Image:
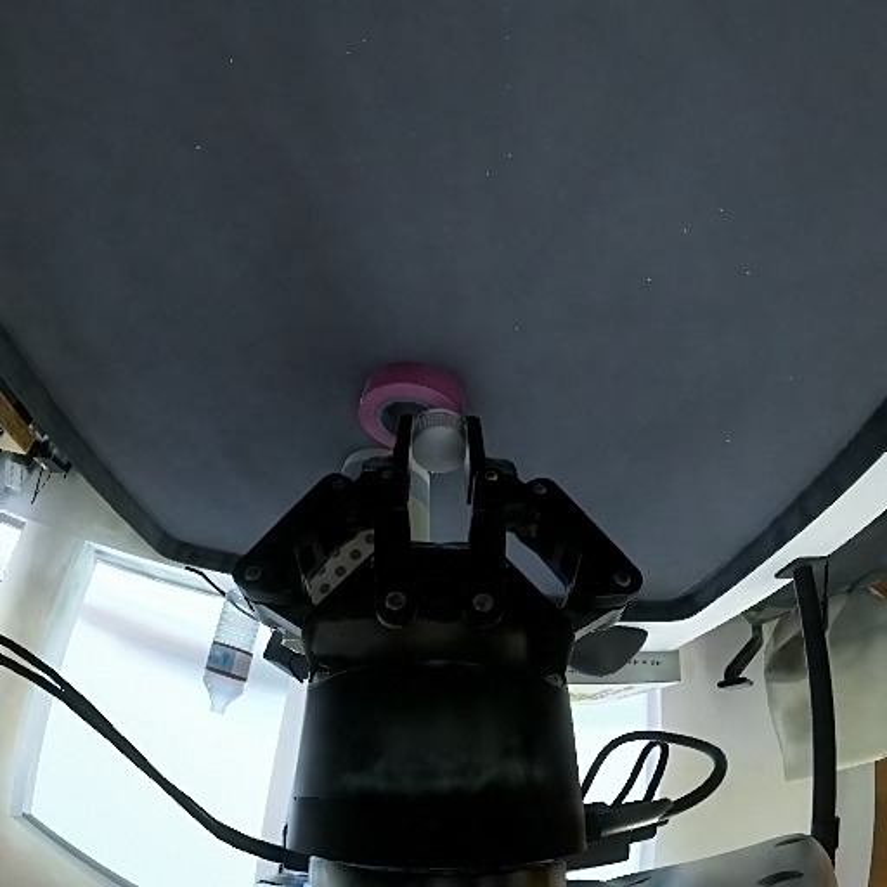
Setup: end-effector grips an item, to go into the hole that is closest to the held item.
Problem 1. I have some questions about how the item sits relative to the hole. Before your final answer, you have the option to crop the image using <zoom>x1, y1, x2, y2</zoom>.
<zoom>360, 360, 570, 570</zoom>
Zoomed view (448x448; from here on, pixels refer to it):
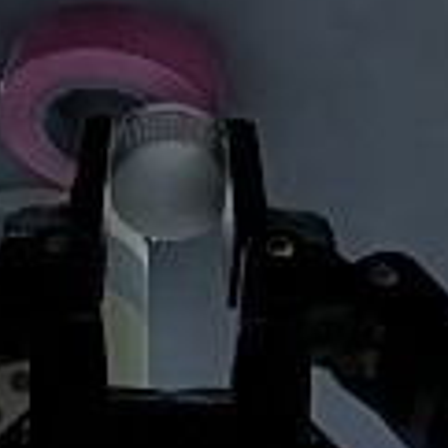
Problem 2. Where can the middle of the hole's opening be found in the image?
(104, 131)
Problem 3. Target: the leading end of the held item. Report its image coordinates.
(168, 154)
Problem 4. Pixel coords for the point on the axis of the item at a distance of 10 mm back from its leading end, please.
(169, 178)
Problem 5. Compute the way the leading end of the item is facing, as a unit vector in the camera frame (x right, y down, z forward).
[-0.01, -0.54, 0.84]
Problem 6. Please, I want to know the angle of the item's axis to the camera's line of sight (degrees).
31
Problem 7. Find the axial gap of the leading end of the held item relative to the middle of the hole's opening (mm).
5
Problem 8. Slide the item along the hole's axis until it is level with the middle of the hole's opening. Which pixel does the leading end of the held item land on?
(171, 136)
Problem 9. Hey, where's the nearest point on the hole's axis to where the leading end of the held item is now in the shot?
(101, 148)
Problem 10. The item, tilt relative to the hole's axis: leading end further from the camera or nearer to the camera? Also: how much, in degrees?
20° further
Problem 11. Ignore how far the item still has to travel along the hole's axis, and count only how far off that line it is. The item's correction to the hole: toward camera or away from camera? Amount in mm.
Away from camera, 2 mm.
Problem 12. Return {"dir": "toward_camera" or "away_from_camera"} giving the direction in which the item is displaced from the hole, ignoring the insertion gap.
{"dir": "toward_camera"}
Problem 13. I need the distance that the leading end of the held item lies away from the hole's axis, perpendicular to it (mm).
15
